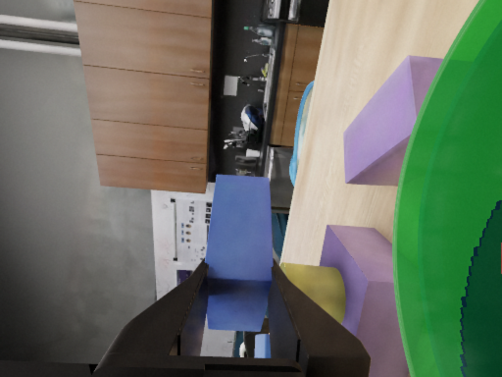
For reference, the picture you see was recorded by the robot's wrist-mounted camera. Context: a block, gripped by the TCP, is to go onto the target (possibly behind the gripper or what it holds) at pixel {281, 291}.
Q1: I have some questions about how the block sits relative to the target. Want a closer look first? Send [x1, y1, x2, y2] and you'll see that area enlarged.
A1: [140, 117, 400, 377]
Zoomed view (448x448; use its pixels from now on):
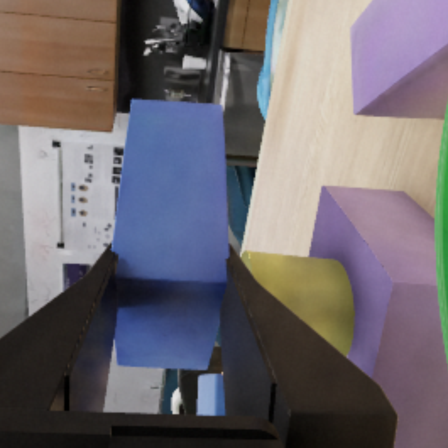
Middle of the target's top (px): [243, 300]
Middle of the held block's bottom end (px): [215, 237]
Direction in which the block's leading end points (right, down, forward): [1.00, 0.06, 0.04]
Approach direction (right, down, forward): [0.99, 0.07, 0.07]
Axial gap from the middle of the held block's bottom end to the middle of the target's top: 12 mm
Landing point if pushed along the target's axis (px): [246, 239]
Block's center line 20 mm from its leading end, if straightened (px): [165, 234]
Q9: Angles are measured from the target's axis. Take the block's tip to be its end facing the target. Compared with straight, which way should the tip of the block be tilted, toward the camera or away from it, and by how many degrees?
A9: Away from the camera, 2°
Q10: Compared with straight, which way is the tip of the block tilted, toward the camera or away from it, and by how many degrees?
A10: Toward the camera, 2°
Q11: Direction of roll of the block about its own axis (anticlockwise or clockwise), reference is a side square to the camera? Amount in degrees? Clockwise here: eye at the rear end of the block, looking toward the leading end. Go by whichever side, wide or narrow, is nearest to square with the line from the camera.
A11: 32° anticlockwise
